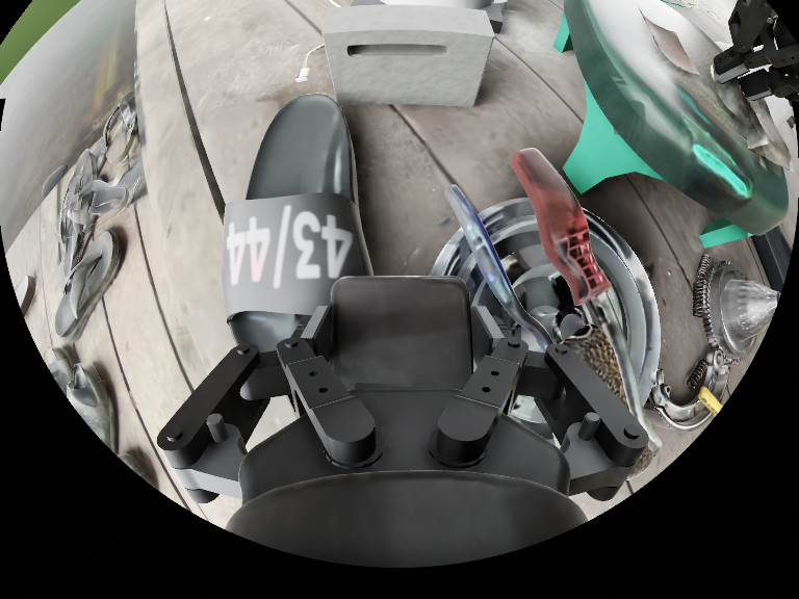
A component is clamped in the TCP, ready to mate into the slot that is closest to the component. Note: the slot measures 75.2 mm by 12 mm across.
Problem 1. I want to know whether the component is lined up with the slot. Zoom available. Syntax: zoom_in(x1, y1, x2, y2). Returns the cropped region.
zoom_in(90, 30, 540, 480)
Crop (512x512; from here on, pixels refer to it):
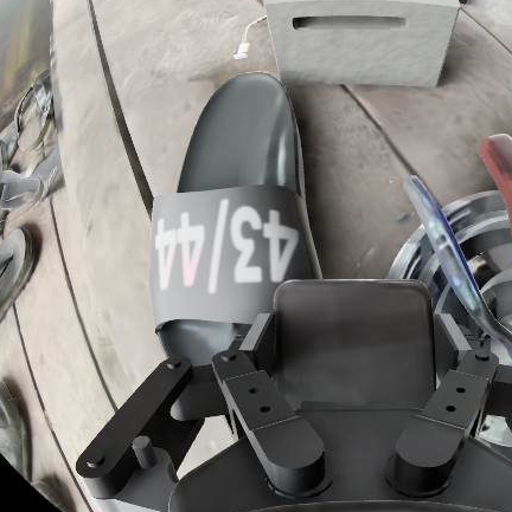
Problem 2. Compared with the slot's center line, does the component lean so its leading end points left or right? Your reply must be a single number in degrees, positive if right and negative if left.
0
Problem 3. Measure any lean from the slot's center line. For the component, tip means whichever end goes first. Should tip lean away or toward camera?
toward
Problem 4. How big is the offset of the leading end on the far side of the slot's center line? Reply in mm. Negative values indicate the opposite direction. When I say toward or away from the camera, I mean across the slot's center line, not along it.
6.9
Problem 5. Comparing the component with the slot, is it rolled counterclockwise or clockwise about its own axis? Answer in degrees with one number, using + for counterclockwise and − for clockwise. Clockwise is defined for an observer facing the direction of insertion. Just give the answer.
0
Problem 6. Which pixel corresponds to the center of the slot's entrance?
(350, 22)
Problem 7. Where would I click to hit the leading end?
(352, 280)
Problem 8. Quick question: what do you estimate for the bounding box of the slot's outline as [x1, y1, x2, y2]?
[292, 15, 409, 30]
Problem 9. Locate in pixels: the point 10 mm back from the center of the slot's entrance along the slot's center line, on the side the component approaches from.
(350, 31)
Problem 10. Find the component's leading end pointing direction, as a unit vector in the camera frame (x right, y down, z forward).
[-0.01, -0.96, 0.28]
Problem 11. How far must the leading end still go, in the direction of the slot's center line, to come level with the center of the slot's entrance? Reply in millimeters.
171.6 mm
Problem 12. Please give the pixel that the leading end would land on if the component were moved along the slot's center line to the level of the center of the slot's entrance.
(350, 30)
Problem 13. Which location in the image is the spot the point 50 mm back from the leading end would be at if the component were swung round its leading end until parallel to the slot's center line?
(353, 391)
